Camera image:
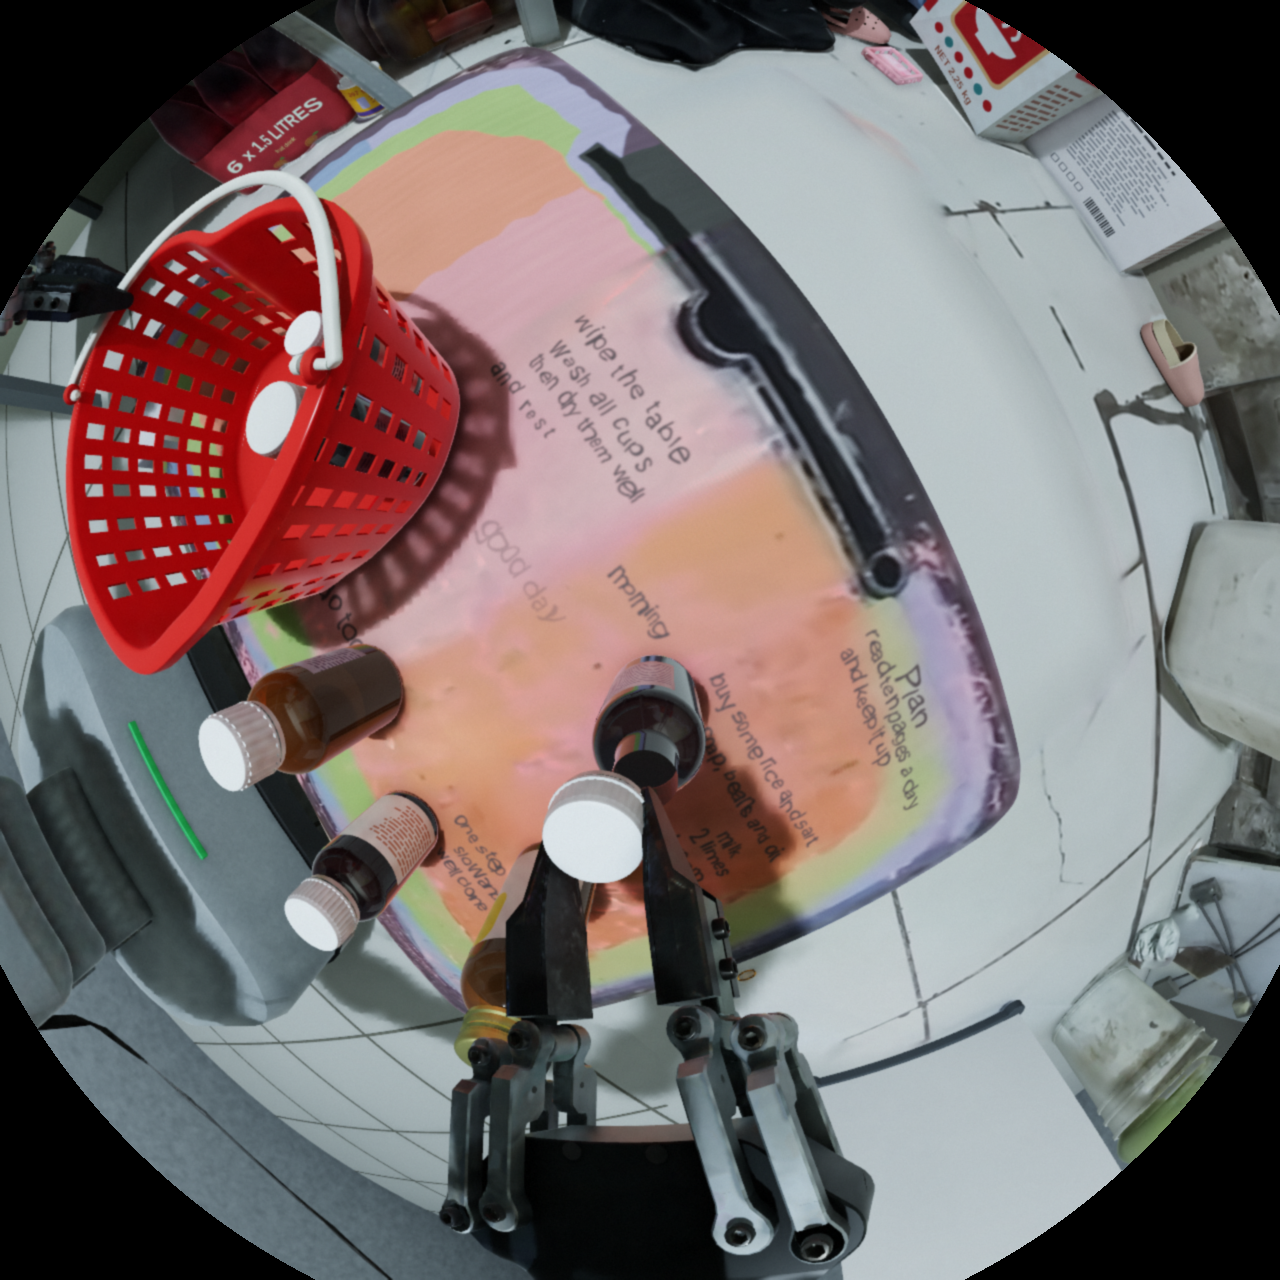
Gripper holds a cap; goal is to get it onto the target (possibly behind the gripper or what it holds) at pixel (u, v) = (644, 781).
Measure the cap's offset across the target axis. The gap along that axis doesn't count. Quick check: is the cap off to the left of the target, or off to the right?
It's off to the left.
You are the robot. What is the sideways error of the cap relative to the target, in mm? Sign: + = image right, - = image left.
-10 mm
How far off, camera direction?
6 mm too far from the camera.
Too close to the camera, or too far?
Too far.
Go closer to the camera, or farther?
Closer.
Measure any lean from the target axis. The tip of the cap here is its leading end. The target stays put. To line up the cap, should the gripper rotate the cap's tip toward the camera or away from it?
Rotate the tip 3.3° away from the camera.
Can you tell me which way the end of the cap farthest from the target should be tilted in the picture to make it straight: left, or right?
Right
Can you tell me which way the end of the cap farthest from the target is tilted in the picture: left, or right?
Left
